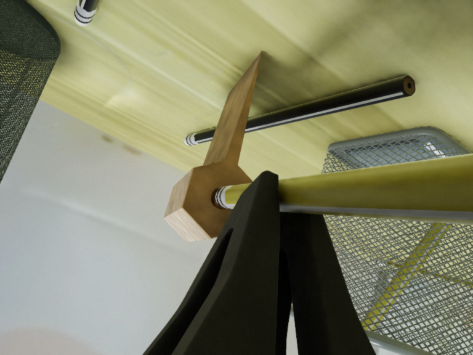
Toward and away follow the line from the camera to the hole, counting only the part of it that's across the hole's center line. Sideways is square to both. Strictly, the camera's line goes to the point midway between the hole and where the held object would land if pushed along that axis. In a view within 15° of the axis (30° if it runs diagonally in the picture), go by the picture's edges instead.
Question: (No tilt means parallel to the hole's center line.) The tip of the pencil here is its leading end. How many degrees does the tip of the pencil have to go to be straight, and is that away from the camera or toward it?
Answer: 4°, toward the camera
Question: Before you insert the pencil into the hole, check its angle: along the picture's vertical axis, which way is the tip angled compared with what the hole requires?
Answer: Up
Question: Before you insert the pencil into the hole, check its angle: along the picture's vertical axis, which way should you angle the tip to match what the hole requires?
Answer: Down
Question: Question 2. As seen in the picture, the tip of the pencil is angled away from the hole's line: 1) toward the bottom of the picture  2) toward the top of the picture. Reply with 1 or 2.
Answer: 2
